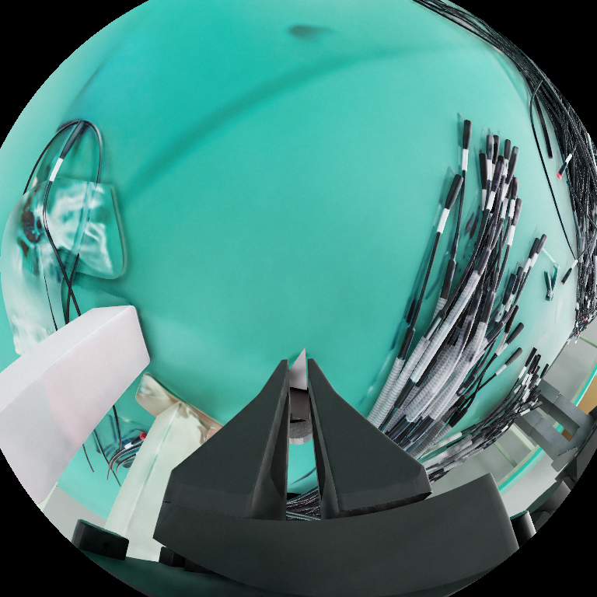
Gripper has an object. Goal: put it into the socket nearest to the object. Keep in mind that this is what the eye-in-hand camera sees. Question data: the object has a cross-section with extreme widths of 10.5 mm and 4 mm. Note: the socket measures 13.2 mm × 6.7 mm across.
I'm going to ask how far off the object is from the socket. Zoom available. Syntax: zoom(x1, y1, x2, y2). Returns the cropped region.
zoom(250, 370, 350, 470)
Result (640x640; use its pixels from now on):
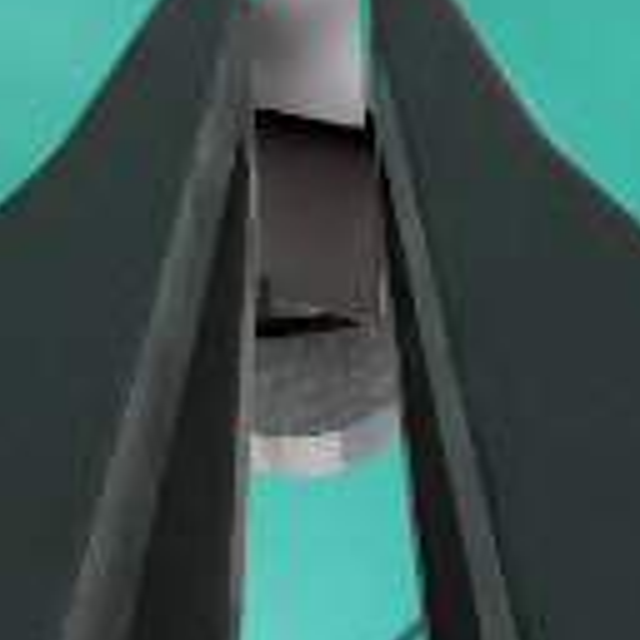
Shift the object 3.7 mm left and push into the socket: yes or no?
No. Tilt the object's back end 5° toward the camera, pivoting on its leading end. Twist it 23° counterclockwise, as seen from its back end. Then make that move, and push it straight in.
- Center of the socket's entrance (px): (291, 303)
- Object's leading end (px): (331, 298)
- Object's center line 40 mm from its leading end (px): (311, 65)
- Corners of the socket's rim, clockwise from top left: (217, 279), (357, 262), (367, 326), (224, 343)
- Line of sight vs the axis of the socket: 20°
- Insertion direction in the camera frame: [0.04, 0.76, 0.64]
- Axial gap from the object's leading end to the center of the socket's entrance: 0.9 mm
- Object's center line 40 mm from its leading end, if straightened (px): (313, 104)
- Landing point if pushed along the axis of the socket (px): (331, 301)
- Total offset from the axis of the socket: 3.7 mm
